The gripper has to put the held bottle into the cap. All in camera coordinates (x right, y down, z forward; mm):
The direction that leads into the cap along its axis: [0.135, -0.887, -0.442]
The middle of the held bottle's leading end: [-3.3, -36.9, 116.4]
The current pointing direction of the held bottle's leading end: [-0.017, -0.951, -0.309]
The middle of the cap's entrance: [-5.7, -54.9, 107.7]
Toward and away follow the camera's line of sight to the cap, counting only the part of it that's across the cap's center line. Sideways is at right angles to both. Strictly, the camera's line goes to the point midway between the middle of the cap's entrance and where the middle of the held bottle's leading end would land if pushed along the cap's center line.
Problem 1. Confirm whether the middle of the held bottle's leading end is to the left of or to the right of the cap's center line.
right

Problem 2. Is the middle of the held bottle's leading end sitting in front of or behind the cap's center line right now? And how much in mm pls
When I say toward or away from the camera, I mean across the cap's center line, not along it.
in front, 0.4 mm

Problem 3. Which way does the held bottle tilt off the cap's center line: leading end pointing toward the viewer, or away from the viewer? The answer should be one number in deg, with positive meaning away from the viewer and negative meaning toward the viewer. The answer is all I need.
+9

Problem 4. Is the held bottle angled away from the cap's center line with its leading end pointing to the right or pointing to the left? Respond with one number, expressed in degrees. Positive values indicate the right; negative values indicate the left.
-8
